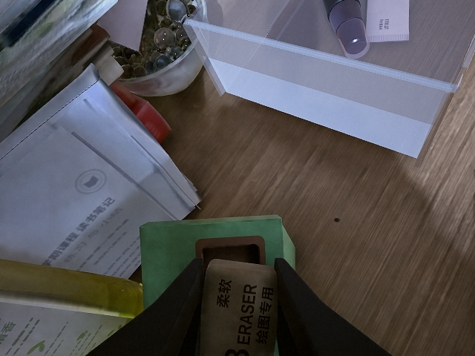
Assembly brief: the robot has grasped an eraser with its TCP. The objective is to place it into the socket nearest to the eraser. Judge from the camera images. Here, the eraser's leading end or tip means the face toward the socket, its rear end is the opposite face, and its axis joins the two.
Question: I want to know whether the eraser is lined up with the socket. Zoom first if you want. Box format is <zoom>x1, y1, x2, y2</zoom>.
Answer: <zoom>140, 166, 330, 356</zoom>
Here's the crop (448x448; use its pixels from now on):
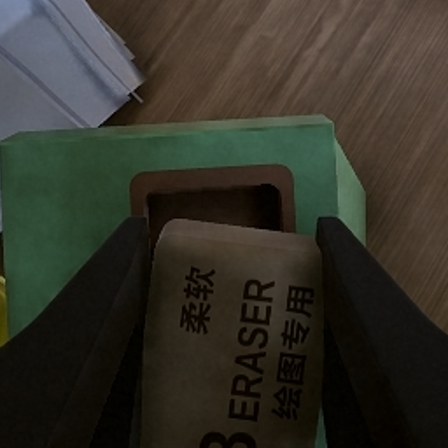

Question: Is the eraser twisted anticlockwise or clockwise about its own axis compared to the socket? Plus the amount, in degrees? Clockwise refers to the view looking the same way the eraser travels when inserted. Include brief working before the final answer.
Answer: Across its leading end, its midline runs from (148, 343) to (311, 364)
Matched to the socket, that would run from (147, 358) to (312, 349)
So it's rolled about 10° clockwise
Answer: 10° clockwise

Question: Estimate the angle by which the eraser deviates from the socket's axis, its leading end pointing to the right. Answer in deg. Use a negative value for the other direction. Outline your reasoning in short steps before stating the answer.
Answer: Leading end at (230, 354)
10 mm back along its center line: (229, 381)
If it were straight, that would be at (231, 383)
The difference has a component of 1.9 px to the left
At about 7.27 px/mm, that's 1.9 / 7.27 = 0.3 mm
Its rear end leans asin(0.3 / 10) = 2° that way, so its leading end points to the right
Answer: 2

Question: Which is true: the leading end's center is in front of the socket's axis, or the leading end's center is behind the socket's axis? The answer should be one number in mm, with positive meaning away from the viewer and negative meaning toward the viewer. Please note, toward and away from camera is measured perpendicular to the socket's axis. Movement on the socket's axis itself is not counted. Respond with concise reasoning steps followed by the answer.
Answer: Leading end at (230, 354), socket at (217, 294)
Gap along the axis ≈ 28.5 mm
Pushed straight in, it lands at (226, 291)
Its miss has a component of 1.9 px toward the viewer
Scale that way ≈ 5.38 px/mm
Offset = 1.9 / 5.38 = 0.4 mm
Answer: -0.4

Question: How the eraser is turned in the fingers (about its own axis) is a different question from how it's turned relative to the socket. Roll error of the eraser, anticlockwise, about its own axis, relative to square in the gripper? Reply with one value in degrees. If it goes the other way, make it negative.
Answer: -8

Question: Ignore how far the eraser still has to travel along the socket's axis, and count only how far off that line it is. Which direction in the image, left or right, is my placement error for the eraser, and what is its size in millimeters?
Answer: Right, 1.7 mm

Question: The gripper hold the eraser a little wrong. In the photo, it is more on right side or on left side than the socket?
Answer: Right side

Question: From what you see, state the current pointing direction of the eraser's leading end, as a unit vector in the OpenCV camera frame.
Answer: [0.01, 0.04, 1.00]

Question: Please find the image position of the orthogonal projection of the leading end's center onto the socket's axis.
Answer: (218, 356)
